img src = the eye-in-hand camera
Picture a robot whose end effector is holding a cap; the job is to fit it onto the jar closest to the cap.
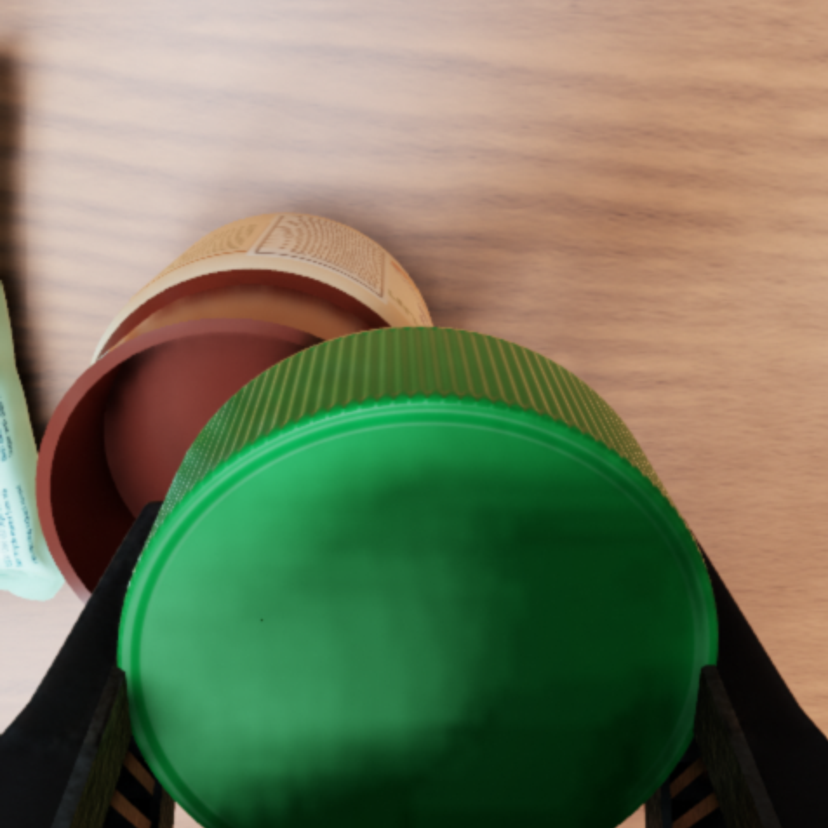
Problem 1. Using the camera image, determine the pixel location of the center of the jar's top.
x=242, y=511

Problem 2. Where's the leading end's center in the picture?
x=416, y=566

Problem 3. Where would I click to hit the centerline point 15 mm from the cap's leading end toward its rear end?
x=421, y=631

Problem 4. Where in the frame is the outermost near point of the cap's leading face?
x=460, y=327

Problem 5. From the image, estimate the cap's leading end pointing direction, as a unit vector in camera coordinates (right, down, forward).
[-0.06, -0.38, 0.92]

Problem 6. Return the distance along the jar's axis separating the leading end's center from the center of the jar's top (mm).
13.1

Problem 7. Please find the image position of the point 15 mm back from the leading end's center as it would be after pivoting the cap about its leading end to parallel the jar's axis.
x=420, y=631

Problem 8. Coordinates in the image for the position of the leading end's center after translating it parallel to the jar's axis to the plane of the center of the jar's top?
x=414, y=521

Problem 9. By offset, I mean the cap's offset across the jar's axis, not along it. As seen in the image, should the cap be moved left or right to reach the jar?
Left

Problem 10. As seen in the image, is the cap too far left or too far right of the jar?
Too far right

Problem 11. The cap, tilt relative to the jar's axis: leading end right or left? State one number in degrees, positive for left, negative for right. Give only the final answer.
0
